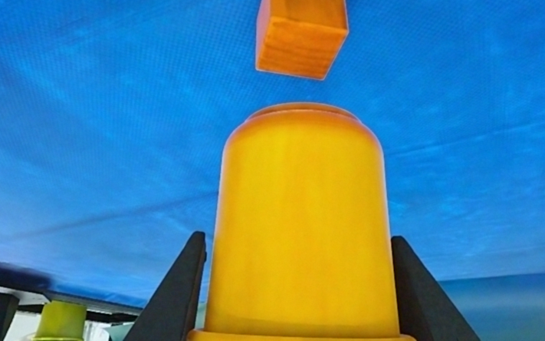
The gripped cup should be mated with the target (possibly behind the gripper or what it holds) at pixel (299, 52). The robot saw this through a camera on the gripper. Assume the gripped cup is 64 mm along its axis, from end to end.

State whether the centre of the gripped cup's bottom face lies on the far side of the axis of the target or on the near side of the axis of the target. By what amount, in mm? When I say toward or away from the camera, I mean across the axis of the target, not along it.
8.9 mm to the far side

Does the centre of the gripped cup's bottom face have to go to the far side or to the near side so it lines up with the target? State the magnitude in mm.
8.9 mm to the near side

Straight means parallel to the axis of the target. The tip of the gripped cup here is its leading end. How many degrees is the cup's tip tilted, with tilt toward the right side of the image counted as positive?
3°

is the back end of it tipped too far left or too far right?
left

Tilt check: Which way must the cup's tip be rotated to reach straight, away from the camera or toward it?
The tip must be rotated 7° away from the camera.

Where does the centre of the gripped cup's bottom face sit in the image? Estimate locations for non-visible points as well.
(302, 130)

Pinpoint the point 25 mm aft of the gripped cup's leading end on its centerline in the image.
(301, 206)

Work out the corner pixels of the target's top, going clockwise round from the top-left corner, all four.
(269, 17), (350, 31), (324, 81), (254, 71)

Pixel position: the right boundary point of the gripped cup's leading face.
(362, 130)

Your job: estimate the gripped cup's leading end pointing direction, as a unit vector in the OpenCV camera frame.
[0.03, -0.93, 0.36]

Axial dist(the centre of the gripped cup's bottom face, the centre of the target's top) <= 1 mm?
no

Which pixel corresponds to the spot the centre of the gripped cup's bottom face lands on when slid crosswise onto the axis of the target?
(302, 114)

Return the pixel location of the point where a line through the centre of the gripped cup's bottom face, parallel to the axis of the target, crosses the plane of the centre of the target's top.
(300, 70)
